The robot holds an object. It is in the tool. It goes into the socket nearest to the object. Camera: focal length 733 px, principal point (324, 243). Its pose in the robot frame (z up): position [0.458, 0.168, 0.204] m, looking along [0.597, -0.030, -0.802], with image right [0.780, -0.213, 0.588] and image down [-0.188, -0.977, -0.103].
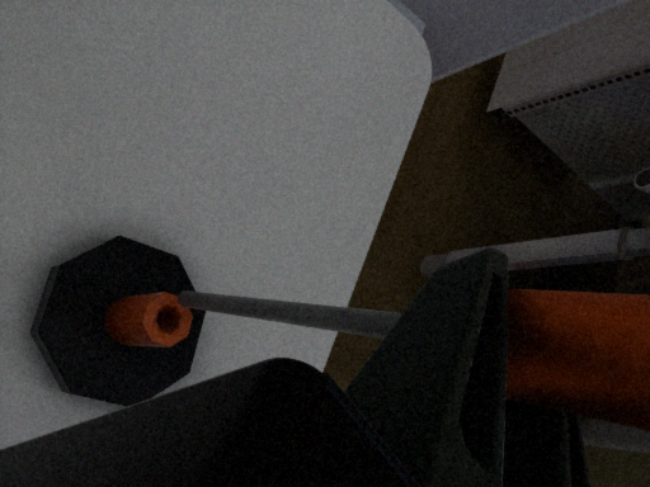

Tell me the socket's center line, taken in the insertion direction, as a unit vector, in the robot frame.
[0.00, 0.00, -1.00]
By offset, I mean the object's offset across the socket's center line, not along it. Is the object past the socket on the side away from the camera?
Yes
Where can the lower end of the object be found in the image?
(183, 298)
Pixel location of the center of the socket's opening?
(168, 319)
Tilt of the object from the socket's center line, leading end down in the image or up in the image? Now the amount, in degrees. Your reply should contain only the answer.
up, 5°
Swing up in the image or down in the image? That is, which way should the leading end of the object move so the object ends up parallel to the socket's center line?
down
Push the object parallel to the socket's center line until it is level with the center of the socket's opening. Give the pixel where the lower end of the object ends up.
(170, 299)
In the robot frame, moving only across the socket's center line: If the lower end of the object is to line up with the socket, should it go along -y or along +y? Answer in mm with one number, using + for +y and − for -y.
-7.1
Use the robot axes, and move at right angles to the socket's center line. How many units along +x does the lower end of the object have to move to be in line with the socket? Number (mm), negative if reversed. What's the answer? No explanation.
-2.8
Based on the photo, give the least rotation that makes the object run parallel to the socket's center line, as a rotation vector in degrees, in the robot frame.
[-4, 6, 0]
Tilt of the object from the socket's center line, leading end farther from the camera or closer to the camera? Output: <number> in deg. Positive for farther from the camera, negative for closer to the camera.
6
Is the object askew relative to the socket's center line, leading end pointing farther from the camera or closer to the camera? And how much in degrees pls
farther, 6°
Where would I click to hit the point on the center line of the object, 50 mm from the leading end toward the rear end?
(237, 305)
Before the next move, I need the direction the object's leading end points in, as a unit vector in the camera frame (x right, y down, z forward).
[-0.51, 0.02, 0.86]
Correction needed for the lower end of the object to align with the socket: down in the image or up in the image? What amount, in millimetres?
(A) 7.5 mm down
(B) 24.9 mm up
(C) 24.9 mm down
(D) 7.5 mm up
A
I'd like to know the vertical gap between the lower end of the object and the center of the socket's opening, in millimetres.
11.8 mm
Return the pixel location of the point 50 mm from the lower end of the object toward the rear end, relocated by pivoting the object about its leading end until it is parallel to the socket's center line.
(250, 292)
